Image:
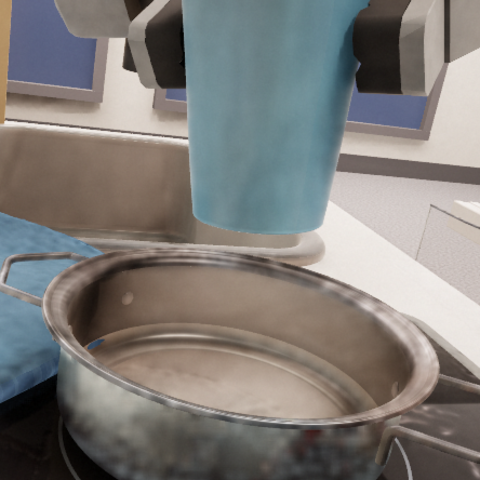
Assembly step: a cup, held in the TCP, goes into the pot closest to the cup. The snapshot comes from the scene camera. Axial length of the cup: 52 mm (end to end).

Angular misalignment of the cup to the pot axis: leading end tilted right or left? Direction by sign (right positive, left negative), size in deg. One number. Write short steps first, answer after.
Leading end at (257, 217)
30 mm back along its center line: (268, 91)
If it were straight, that would be at (281, 93)
The difference has a component of 13.3 px left
At about 4.35 px/mm, that's 13.3 / 4.35 = 3.1 mm
Its top leans asin(3.1 / 30) = 6° that way, so its leading end points right
So: 6

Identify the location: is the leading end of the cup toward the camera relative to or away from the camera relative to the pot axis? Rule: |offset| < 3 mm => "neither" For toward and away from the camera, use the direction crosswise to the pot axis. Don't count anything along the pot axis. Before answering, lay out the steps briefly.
Leading end at (257, 217), pot at (237, 314)
Gap along the axis ≈ 26.7 mm
Pushed straight in, it lands at (238, 315)
Its miss has a component of 1.5 px toward the camera
Scale that way ≈ 1.57 px/mm
Offset = 1.5 / 1.57 = 1.0 mm
So: neither

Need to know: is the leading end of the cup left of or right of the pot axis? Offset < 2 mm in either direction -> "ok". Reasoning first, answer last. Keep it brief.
Leading end at (257, 217), pot at (237, 314)
Gap along the axis ≈ 26.7 mm
Pushed straight in, it lands at (238, 315)
Its miss has a component of 2.2 px right
Scale that way ≈ 3.89 px/mm
Offset = 2.2 / 3.89 = 0.6 mm
So: ok

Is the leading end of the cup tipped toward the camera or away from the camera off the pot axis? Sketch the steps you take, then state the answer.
If it were straight, the cup would be seen about 74° from end-on
It's seen about 76° from end-on
Its top leans 76 - 74 = 2° away from the camera, so its leading end points toward the camera
So: toward
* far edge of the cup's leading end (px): (260, 203)
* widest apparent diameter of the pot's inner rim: 372 px
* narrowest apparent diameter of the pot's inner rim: 153 px
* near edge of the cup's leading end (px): (254, 234)
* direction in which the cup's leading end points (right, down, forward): [-0.06, 0.95, 0.30]
